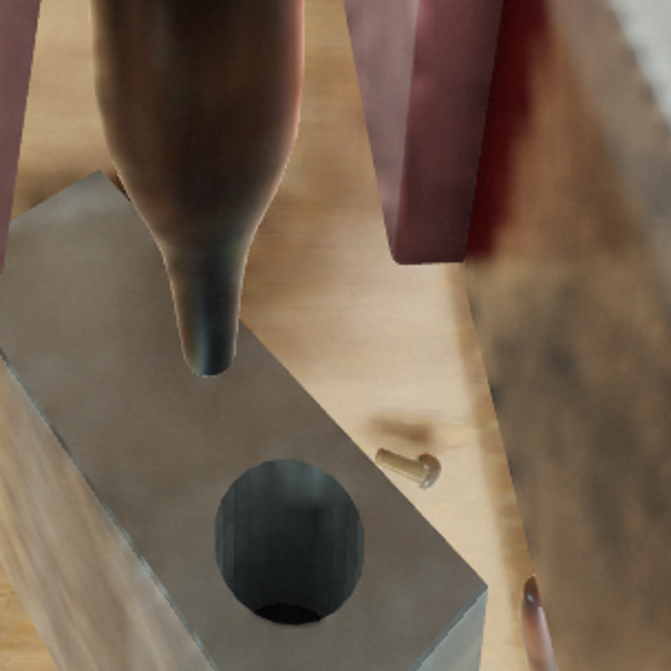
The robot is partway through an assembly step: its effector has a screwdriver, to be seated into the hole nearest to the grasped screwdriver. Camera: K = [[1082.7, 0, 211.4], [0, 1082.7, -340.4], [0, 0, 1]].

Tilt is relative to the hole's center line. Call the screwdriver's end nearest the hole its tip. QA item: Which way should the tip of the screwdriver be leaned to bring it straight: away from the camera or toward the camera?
The tip should be leaned 2° toward the camera.
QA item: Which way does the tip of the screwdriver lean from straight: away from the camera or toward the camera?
The tip leans 2° away from the camera.
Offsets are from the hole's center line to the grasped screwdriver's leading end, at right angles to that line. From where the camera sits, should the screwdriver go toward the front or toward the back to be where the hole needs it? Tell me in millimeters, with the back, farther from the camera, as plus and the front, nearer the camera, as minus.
-2 mm
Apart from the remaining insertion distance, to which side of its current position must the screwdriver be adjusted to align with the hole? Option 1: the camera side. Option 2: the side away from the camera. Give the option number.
1
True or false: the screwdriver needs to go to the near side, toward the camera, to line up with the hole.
True
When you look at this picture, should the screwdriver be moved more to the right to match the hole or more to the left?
right
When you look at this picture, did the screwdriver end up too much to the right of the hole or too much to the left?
left
